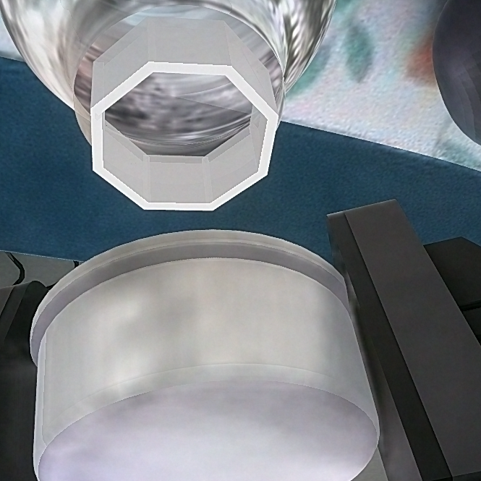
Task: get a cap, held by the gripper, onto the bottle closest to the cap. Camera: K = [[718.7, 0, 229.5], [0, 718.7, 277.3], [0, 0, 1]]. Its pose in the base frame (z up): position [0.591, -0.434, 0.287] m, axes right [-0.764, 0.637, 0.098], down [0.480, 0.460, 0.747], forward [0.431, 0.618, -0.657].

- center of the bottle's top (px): (183, 143)
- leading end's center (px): (196, 337)
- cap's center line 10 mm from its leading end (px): (205, 430)
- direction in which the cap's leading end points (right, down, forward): [-0.11, -0.77, 0.62]
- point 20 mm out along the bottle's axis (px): (193, 253)
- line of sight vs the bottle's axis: 38 deg
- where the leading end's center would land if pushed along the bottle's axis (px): (178, 125)
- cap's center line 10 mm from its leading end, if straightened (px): (204, 427)
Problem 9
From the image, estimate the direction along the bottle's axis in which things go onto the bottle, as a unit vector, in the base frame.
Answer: [0.00, 0.00, -1.00]
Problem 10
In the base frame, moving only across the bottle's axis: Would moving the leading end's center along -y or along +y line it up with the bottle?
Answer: +y
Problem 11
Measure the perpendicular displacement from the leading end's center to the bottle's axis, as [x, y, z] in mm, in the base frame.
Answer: [1.5, 2.6, 0.0]
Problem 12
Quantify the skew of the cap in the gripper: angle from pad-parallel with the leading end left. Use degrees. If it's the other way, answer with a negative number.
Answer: 0
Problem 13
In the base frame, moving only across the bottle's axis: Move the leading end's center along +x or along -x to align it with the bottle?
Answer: +x
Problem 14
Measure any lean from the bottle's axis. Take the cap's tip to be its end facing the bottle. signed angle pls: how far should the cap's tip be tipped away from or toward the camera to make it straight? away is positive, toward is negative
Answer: +3°
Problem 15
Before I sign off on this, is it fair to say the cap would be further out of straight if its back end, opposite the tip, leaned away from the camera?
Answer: Yes
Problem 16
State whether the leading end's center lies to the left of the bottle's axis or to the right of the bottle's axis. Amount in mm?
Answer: 0 mm
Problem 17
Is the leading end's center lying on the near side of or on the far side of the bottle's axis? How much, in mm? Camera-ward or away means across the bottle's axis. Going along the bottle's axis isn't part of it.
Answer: 3 mm to the near side
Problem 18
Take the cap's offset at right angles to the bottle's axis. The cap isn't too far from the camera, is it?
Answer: No, it isn't.
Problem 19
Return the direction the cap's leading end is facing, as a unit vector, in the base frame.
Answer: [-0.02, -0.04, -1.00]
